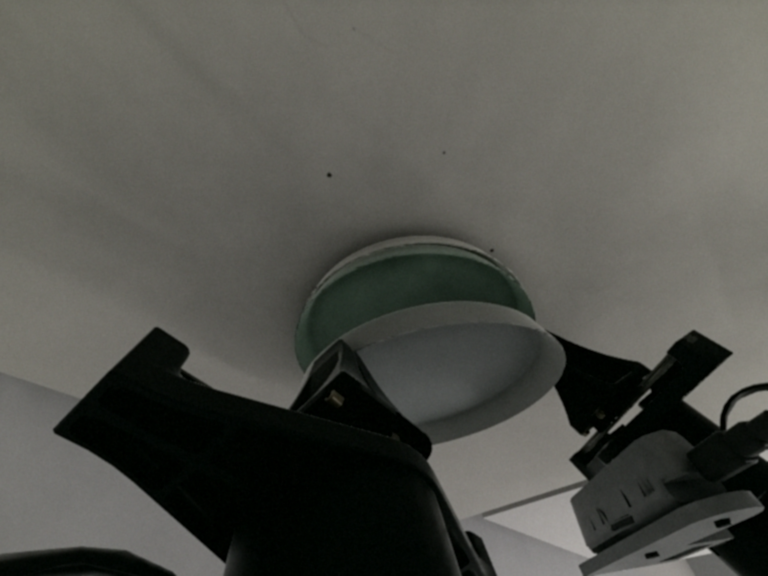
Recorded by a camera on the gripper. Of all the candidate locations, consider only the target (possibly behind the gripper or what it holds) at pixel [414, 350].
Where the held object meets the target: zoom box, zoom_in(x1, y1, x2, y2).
zoom_in(260, 156, 680, 576)
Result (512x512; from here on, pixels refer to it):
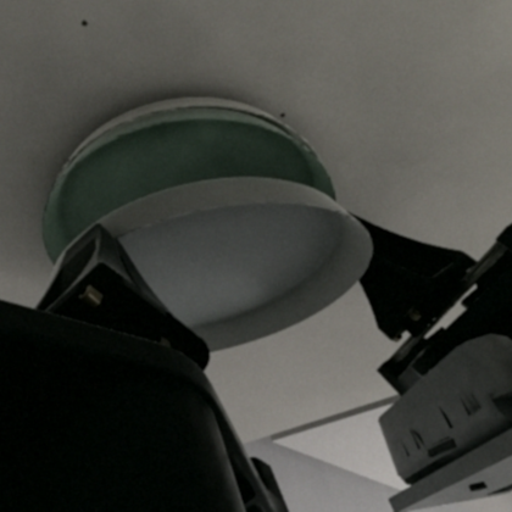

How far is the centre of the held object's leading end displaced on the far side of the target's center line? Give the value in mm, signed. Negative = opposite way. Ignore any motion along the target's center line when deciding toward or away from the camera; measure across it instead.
3.0

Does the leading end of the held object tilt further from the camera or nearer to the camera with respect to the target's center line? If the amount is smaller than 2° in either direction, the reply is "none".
nearer

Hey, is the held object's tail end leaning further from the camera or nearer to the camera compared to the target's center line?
further

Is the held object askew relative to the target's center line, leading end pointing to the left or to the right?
left

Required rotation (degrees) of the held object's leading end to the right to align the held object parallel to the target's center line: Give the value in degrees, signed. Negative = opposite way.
3.9

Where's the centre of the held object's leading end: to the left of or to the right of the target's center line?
right

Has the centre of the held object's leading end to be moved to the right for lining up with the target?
no

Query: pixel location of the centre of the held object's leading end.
(198, 267)

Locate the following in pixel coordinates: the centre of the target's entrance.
(188, 236)

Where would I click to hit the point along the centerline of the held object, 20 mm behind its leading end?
(207, 299)

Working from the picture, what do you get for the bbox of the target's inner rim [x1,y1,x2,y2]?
[44, 118, 331, 311]

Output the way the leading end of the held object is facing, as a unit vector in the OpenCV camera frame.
[-0.15, -0.72, 0.68]

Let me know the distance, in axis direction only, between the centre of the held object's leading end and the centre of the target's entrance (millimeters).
22.0 mm

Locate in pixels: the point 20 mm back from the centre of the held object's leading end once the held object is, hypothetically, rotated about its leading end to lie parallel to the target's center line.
(204, 297)

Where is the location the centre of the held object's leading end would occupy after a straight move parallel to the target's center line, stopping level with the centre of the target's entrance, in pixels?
(193, 238)
